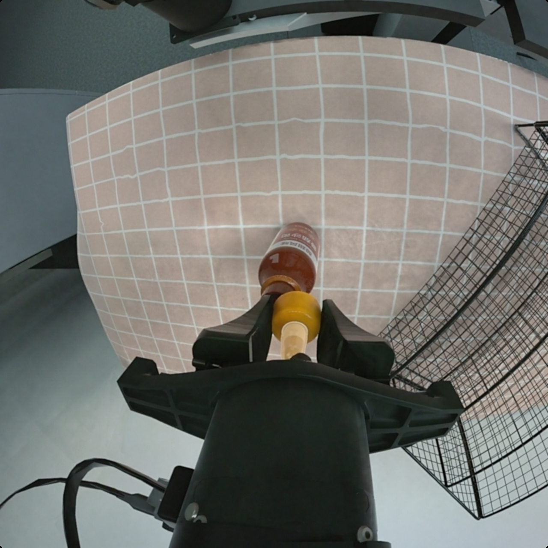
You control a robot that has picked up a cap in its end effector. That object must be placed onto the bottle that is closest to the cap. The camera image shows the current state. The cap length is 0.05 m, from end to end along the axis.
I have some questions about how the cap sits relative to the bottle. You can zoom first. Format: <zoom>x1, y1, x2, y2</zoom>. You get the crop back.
<zoom>260, 260, 380, 380</zoom>
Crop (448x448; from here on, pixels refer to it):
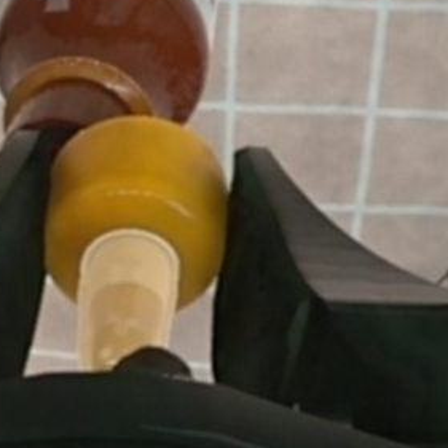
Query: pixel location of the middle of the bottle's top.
[59, 176]
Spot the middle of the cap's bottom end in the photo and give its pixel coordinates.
[137, 193]
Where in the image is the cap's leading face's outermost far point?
[115, 261]
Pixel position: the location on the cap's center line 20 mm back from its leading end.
[133, 261]
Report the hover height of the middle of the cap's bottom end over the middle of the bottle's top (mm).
5.4
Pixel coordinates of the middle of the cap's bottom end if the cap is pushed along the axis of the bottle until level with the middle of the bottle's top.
[141, 177]
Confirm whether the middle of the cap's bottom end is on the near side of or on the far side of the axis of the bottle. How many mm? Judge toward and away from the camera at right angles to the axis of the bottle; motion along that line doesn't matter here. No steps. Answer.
4.8 mm to the near side
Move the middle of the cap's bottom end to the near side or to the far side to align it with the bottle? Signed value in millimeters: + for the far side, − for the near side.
4.8
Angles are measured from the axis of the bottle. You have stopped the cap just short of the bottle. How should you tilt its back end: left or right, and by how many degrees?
Left, 5°
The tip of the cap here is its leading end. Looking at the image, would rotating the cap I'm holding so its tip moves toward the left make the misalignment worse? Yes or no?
Yes
